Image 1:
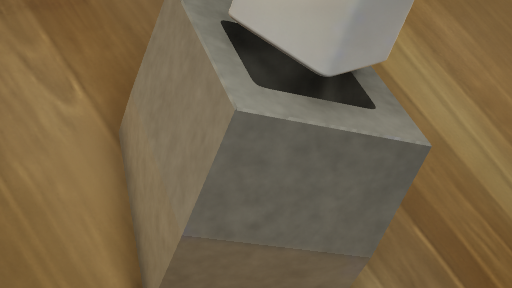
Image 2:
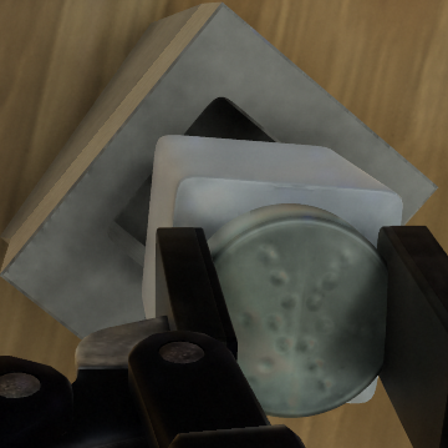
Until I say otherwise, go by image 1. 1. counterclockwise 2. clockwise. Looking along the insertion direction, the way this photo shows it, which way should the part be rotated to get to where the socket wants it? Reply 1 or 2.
2
